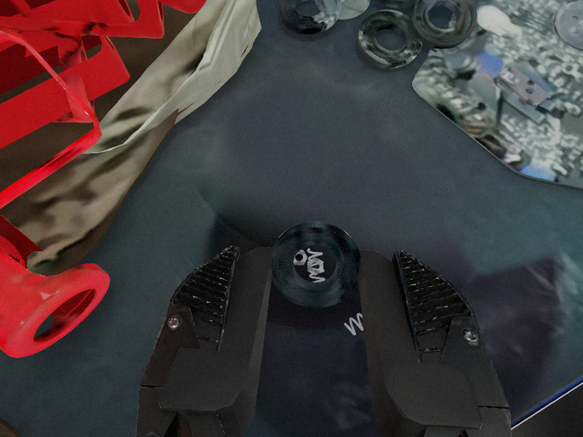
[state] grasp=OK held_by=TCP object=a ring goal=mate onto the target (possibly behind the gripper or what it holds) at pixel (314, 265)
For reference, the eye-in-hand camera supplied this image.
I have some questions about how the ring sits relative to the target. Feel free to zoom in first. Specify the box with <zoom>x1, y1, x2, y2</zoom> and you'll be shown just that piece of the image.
<zoom>260, 210, 380, 330</zoom>
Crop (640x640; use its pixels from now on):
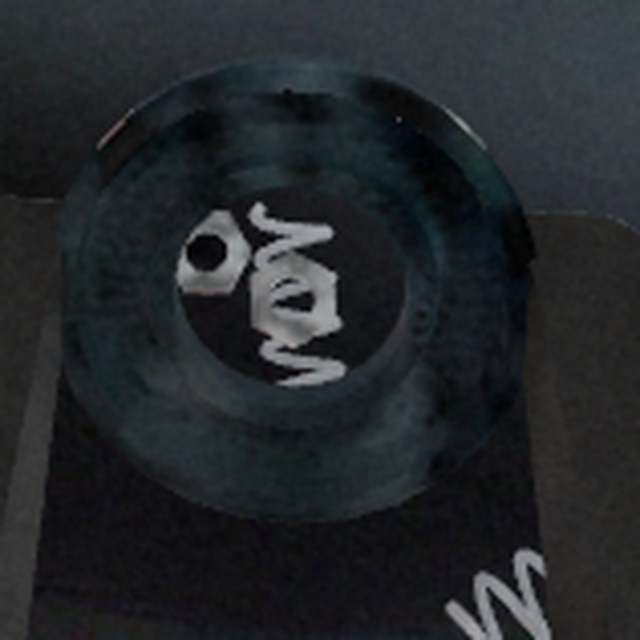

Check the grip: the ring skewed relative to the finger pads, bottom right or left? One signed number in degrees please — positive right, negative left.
1

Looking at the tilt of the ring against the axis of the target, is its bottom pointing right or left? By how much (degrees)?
right, 3°

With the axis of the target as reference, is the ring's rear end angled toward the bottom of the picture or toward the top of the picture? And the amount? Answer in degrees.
down, 28°

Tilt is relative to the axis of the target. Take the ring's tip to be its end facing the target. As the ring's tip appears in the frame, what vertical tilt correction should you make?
Tip tilted down

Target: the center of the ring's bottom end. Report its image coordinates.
[291, 279]

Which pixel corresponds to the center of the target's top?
[291, 297]

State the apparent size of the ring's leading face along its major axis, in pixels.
471 px

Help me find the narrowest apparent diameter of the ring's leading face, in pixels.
438 px

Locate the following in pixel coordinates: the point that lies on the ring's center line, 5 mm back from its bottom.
[290, 298]

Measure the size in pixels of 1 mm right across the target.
9.2

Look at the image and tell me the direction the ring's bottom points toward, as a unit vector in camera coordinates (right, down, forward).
[0.09, -0.23, 0.97]

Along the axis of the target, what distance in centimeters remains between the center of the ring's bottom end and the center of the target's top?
Can't tell exactly from nearly end-on: roughly 0.80 to 2.70 cm. A side view would settle it.

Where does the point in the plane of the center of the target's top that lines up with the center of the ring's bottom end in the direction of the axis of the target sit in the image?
[287, 295]

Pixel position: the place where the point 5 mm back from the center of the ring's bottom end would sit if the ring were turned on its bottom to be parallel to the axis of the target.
[292, 274]
